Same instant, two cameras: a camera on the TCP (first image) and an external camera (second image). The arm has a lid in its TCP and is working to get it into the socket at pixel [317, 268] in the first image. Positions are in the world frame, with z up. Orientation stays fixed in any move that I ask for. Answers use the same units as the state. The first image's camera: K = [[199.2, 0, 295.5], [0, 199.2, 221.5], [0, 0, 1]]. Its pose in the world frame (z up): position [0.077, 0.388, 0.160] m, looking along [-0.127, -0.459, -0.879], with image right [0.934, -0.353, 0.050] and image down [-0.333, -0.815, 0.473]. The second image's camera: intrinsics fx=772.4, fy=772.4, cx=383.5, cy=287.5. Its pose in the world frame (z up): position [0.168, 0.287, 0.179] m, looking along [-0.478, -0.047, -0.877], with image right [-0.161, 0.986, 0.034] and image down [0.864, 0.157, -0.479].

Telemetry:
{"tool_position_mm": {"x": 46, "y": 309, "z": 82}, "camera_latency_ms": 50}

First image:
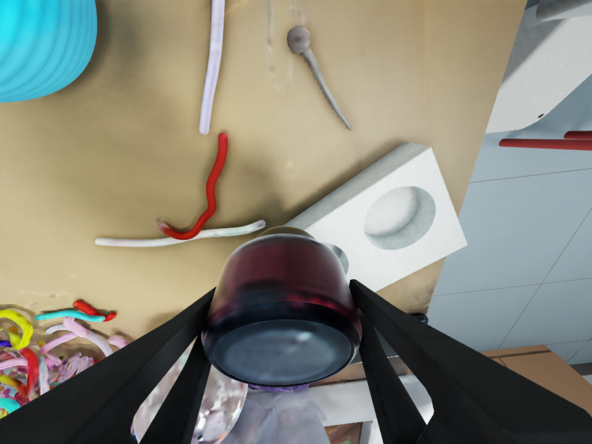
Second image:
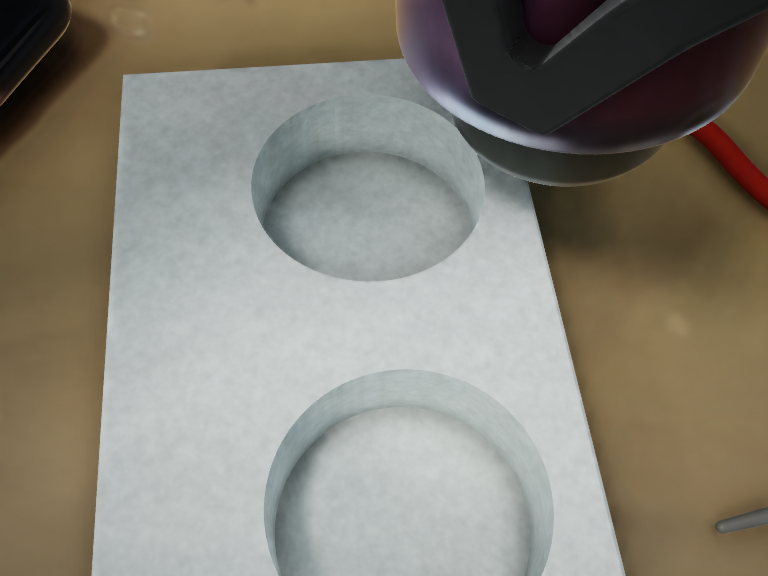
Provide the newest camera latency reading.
50 ms

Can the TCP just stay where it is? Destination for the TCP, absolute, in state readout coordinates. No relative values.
{"x": 46, "y": 309, "z": 82}
